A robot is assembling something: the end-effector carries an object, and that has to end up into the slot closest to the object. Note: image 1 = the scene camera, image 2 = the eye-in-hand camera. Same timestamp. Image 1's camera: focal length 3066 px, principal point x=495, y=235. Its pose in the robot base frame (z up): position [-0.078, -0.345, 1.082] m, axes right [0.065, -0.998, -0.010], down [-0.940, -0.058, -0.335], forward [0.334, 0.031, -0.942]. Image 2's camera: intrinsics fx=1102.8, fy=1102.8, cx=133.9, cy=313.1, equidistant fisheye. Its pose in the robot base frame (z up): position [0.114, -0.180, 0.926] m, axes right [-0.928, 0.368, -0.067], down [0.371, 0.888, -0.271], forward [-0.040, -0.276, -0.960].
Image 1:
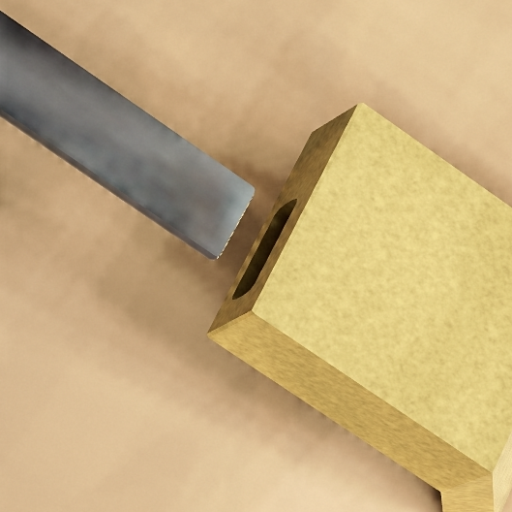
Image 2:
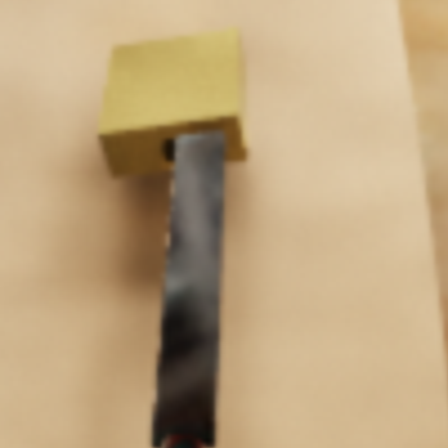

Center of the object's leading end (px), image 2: x=201, y=136

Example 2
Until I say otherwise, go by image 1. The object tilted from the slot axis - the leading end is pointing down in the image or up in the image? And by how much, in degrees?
0°
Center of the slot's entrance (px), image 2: x=193, y=147
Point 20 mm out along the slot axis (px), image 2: x=191, y=194

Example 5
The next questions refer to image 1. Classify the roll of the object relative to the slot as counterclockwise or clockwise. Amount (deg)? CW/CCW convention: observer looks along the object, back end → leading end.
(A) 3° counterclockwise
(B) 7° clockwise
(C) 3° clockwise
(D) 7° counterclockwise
C
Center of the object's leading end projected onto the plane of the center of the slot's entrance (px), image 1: x=280, y=256
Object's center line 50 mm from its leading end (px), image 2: x=194, y=267
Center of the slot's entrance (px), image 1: x=264, y=249
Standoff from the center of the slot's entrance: 8.0 mm
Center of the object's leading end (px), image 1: x=235, y=226
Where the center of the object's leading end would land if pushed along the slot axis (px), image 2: x=202, y=118

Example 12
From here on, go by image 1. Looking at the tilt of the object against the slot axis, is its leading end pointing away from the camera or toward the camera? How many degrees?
0°

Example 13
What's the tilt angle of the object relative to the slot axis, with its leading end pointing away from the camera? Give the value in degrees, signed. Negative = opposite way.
0

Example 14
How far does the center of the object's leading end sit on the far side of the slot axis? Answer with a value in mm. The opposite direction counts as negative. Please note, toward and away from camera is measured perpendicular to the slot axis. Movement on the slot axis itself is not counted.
-10.0

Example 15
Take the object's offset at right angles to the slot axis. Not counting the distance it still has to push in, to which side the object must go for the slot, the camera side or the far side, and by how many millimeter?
To the far side, 10.0 mm.

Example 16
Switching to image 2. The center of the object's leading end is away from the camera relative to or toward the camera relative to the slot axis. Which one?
Toward
